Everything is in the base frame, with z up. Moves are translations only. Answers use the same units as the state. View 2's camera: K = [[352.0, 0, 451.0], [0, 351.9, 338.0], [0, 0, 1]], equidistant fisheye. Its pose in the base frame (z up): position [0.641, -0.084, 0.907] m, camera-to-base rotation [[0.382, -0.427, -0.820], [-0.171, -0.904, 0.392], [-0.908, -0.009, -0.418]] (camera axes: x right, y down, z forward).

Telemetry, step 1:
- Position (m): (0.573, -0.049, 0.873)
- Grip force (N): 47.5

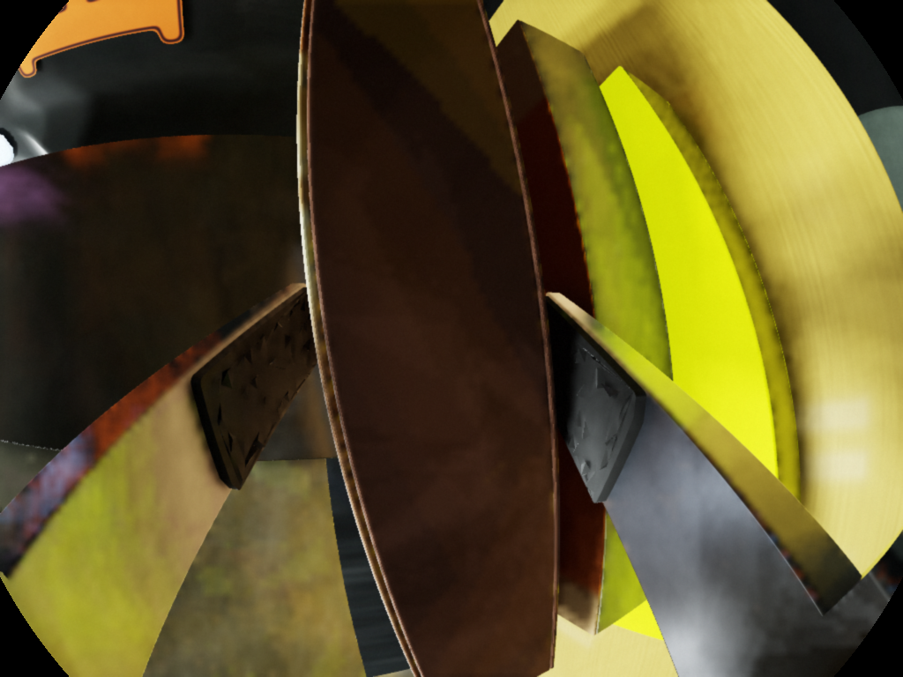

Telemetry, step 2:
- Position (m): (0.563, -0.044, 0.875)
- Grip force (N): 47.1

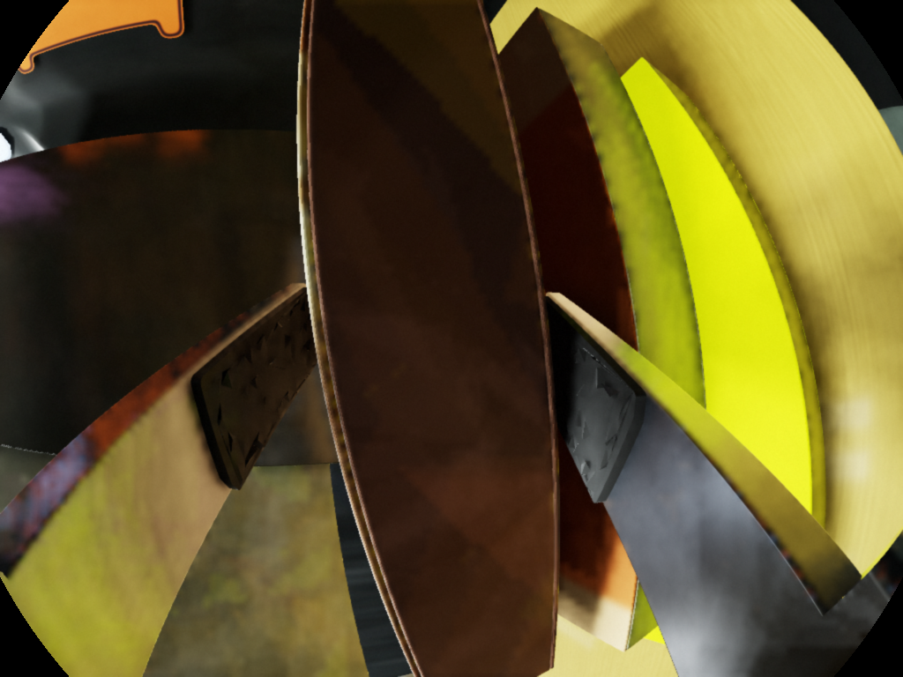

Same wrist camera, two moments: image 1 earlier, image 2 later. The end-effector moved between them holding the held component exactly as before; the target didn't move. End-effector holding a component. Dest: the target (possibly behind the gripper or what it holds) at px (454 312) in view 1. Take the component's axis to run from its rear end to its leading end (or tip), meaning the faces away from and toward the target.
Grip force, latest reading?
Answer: 47.1 N
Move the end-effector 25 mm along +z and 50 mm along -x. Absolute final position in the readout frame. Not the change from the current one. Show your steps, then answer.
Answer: Now at (0.563, -0.044, 0.875)
Move by (-0.050, 0.000, 0.025)
x: 0.563 - 0.050 = 0.513
y: -0.044 + 0.000 = -0.044
z: 0.875 + 0.025 = 0.900
So: (0.513, -0.044, 0.900)
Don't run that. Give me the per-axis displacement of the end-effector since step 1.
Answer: (-0.010, 0.005, 0.002)
